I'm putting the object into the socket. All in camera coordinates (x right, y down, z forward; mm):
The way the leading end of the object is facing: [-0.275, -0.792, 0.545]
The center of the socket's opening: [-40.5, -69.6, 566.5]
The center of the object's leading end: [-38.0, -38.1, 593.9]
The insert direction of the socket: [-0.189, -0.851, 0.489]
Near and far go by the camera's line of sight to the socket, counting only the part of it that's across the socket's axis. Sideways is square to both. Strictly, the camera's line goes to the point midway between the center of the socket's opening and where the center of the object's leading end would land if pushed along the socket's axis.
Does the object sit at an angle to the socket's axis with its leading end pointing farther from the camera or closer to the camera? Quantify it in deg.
Farther, 4 degrees
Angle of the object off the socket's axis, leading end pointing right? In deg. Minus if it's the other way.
-5
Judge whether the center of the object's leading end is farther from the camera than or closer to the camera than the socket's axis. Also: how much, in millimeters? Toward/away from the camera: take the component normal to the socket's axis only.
Farther, 39.4 mm
